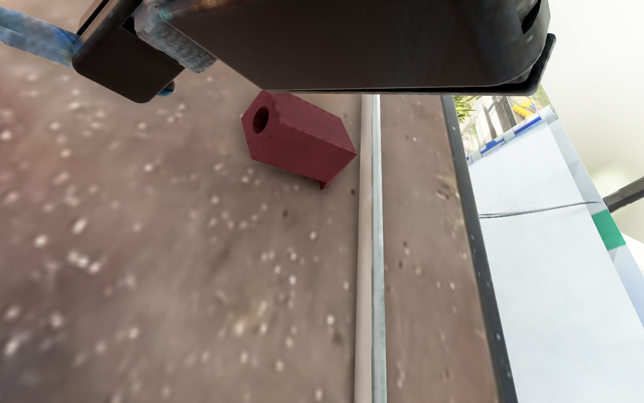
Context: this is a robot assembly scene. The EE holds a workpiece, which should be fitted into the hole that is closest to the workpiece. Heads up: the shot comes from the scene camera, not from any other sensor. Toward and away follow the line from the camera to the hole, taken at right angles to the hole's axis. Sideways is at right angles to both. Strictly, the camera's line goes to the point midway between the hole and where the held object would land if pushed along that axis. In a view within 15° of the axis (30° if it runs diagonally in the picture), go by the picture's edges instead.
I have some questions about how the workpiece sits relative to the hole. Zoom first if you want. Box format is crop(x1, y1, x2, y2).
crop(140, 30, 290, 180)
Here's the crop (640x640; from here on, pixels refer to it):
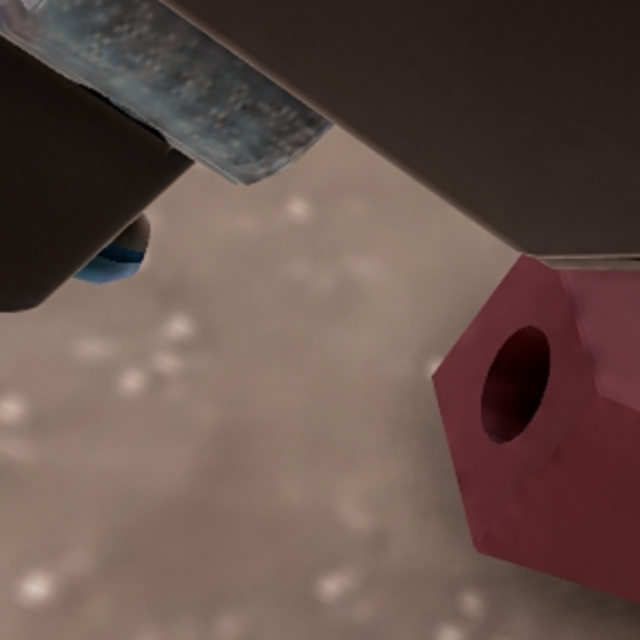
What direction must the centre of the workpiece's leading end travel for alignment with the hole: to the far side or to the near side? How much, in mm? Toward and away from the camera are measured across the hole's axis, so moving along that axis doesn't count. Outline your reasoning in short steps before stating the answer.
Leading end at (138, 247), hole at (514, 384)
Gap along the axis ≈ 32.8 mm
Pushed straight in, it lands at (501, 391)
Its miss has a component of 9.7 px to the far side
Scale that way ≈ 5.57 px/mm
Offset = 9.7 / 5.57 = 1.7 mm
So: Near side, 1.7 mm
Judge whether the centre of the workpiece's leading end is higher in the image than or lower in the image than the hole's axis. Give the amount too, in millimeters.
Lower, 1.0 mm
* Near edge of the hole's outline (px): (543, 396)
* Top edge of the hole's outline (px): (535, 326)
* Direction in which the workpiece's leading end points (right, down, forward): [0.74, 0.18, 0.65]
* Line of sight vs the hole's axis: 61°
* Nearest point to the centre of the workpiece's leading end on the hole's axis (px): (148, 237)
